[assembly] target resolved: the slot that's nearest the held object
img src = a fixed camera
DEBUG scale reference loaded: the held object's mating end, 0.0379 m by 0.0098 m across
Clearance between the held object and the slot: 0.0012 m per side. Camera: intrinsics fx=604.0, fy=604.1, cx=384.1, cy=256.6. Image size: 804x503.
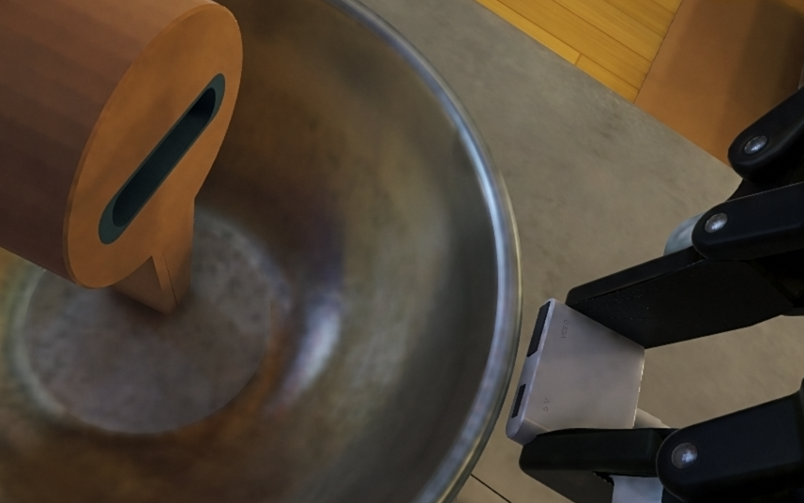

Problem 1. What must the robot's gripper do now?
Move the held object 5.4 mm up in the image and 6.8 mm closer to the camera. Then guide it straight in.
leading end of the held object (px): (527, 362)
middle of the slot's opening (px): (168, 154)
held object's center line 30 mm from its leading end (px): (640, 418)
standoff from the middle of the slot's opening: 94.2 mm
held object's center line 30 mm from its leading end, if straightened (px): (639, 418)
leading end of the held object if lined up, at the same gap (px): (546, 345)
